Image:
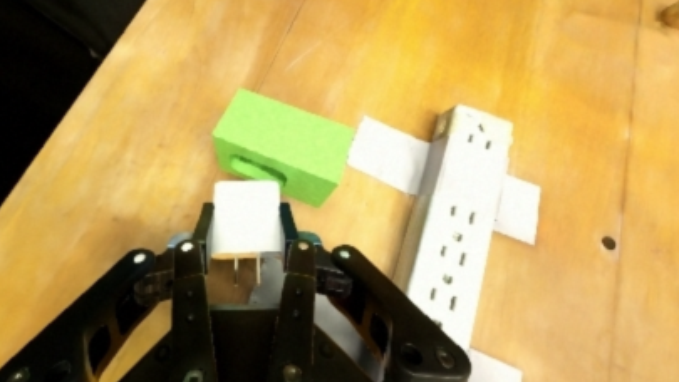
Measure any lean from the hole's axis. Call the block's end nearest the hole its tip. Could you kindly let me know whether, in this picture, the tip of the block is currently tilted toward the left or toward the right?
The tip is tilted toward the left.

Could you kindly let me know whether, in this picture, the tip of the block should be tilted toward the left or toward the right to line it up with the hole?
The tip should be tilted toward the right.
